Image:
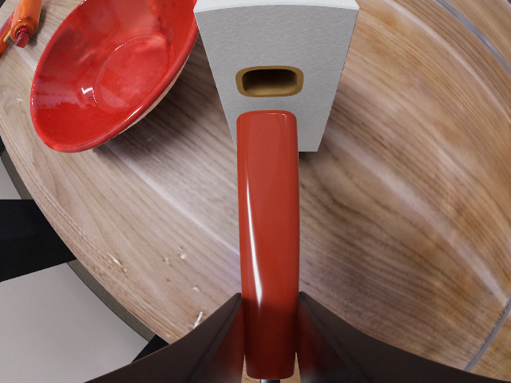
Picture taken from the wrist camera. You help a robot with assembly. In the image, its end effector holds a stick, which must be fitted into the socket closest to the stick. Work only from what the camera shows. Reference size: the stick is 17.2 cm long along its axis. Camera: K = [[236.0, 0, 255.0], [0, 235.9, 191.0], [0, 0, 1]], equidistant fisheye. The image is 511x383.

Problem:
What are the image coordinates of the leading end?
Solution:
[266, 114]
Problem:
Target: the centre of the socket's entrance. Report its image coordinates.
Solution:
[269, 82]
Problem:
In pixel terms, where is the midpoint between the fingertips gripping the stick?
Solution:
[267, 301]
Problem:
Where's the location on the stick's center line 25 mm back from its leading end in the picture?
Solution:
[268, 185]
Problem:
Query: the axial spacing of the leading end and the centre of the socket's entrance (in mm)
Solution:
16 mm
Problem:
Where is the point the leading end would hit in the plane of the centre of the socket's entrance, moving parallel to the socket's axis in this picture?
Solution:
[265, 82]
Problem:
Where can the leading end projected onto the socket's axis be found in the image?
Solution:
[271, 114]
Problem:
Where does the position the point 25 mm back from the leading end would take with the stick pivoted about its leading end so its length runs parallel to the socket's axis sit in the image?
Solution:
[267, 182]
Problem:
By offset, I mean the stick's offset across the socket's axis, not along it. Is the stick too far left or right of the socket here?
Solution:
left
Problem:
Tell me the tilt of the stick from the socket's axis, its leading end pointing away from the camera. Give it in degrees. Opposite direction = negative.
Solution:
-6
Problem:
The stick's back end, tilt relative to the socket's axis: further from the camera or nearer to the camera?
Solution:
Further
